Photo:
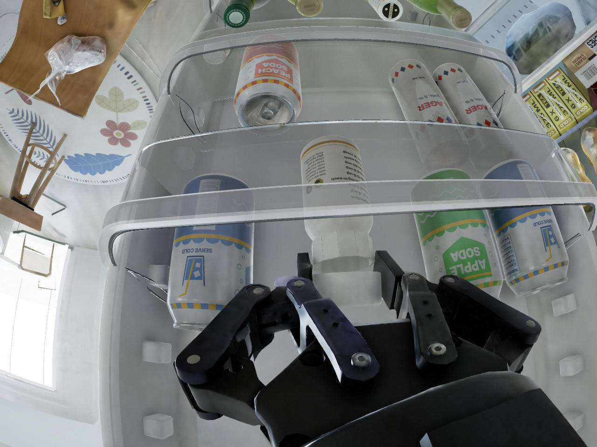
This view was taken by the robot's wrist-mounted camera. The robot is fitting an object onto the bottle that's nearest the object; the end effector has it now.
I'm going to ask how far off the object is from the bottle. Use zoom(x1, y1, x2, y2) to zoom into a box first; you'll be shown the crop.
zoom(300, 230, 410, 340)
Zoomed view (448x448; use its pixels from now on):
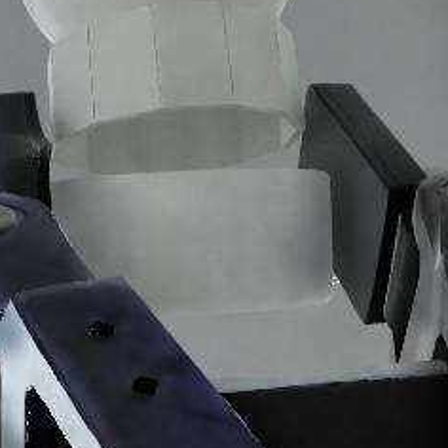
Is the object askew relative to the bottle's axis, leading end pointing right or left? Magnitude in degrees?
3° right
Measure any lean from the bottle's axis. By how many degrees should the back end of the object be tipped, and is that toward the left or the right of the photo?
3°, toward the right.
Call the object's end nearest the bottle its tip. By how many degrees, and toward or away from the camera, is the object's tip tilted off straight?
9 degrees, toward the camera.
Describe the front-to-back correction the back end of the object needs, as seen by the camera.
Leaning toward the camera
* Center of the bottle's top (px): (178, 146)
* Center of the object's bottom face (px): (179, 183)
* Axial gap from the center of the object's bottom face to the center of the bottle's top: 6 mm
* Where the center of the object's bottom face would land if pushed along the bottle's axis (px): (176, 146)
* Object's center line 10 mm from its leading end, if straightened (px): (185, 249)
